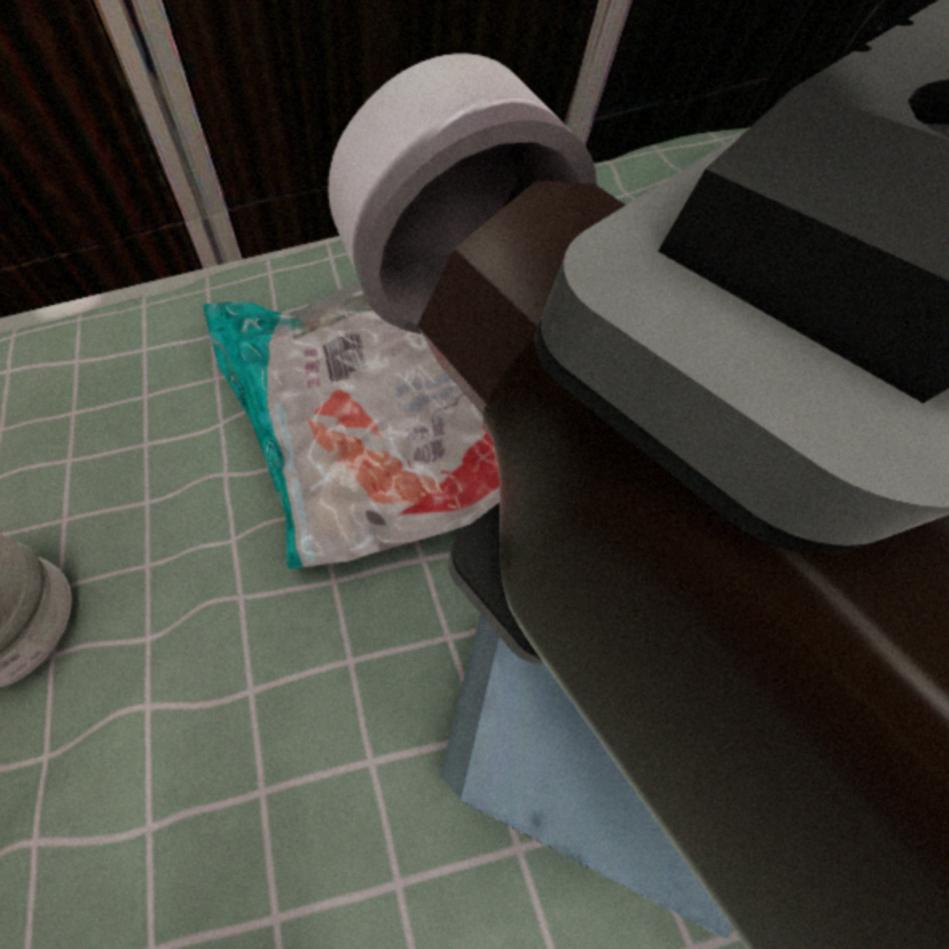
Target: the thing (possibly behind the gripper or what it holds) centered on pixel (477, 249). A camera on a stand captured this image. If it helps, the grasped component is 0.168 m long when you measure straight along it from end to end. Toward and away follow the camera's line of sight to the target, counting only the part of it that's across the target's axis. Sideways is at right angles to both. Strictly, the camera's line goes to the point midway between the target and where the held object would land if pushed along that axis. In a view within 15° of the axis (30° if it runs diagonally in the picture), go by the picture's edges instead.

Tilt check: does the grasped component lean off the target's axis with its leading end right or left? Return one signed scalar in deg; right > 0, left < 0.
-11
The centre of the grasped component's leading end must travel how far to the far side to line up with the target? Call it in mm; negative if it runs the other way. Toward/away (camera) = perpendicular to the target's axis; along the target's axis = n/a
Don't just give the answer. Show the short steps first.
Leading end at (506, 281), target at (477, 249)
Gap along the axis ≈ 8.8 mm
Pushed straight in, it lands at (481, 244)
Its miss has a component of 1.9 px to the near side
Scale that way ≈ 4.47 px/mm
Offset = 1.9 / 4.47 = 0.4 mm
So: +0.4
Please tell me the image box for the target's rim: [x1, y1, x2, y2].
[380, 141, 580, 326]
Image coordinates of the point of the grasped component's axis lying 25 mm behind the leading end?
(640, 403)
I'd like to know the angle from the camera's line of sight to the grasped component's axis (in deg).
61
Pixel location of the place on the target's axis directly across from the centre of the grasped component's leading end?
(502, 286)
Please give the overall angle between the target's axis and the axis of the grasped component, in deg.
14
